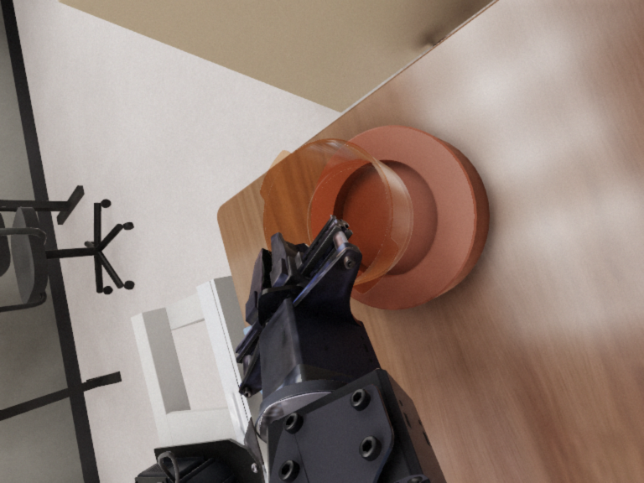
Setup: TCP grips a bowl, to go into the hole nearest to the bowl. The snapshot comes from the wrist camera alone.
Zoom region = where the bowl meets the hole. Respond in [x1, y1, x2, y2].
[240, 130, 470, 360]
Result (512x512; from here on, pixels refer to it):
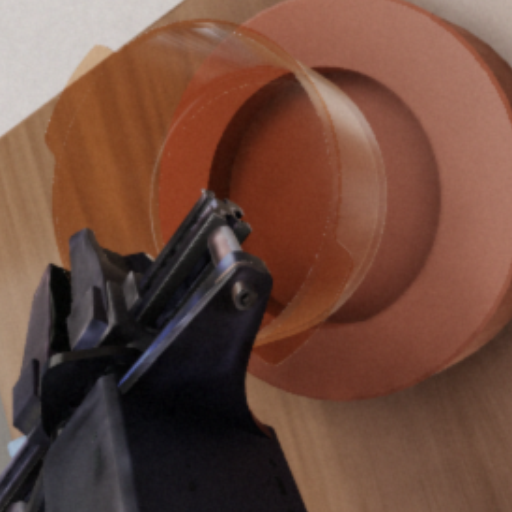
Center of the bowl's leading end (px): (255, 202)
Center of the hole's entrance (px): (311, 199)
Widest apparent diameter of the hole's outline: 263 px
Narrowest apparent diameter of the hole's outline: 232 px
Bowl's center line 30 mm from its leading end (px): (198, 194)
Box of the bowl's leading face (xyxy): [146, 65, 388, 338]
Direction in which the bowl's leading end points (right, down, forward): [0.56, 0.01, 0.83]
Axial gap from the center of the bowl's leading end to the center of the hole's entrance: 32.0 mm
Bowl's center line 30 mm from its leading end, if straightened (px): (190, 204)
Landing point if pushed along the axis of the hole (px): (310, 200)
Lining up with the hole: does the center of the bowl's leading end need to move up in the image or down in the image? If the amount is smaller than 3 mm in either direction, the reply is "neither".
neither
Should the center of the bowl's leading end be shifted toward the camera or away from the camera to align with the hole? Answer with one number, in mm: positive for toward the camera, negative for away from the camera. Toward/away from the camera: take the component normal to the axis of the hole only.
+0.5
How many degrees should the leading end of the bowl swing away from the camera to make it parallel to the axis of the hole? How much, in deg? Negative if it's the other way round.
-4.8
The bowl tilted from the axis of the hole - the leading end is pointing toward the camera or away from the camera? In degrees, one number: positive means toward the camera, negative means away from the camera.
-4.8
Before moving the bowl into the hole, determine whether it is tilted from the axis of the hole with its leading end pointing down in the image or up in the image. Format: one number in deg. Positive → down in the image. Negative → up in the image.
+4.4
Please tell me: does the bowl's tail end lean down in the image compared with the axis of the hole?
No
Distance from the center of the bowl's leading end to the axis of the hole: 0.5 mm
